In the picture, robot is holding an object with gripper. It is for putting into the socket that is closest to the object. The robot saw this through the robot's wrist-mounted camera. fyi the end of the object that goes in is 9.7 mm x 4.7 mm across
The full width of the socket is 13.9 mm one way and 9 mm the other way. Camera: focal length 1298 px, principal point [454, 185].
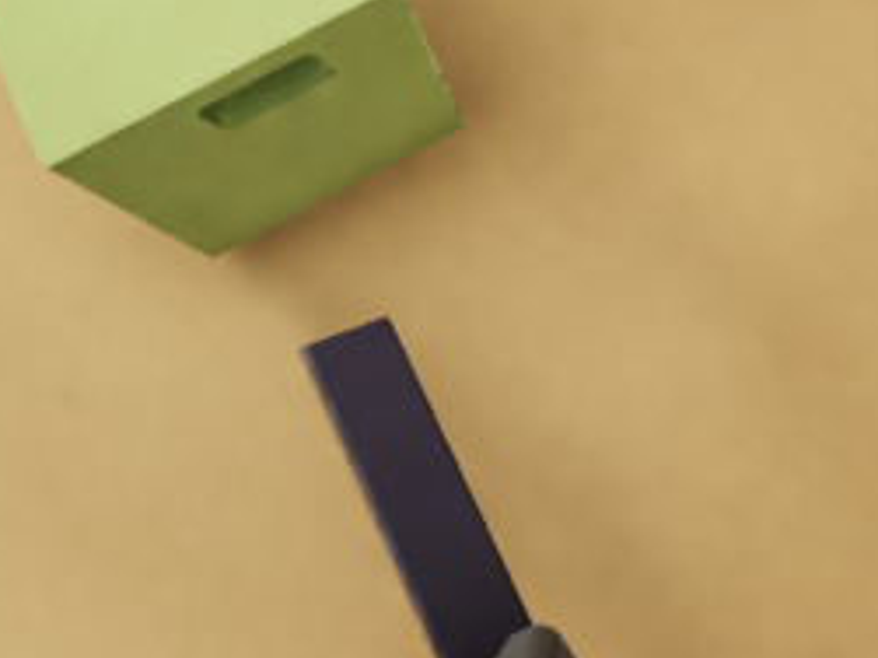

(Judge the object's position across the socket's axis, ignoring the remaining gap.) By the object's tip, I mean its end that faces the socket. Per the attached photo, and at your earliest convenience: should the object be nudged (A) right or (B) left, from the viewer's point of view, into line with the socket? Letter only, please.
A
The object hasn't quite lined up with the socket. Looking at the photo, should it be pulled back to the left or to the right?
It should be pulled back to the right.
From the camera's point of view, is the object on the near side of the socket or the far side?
The near side.
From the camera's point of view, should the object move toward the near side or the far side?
Toward the far side.
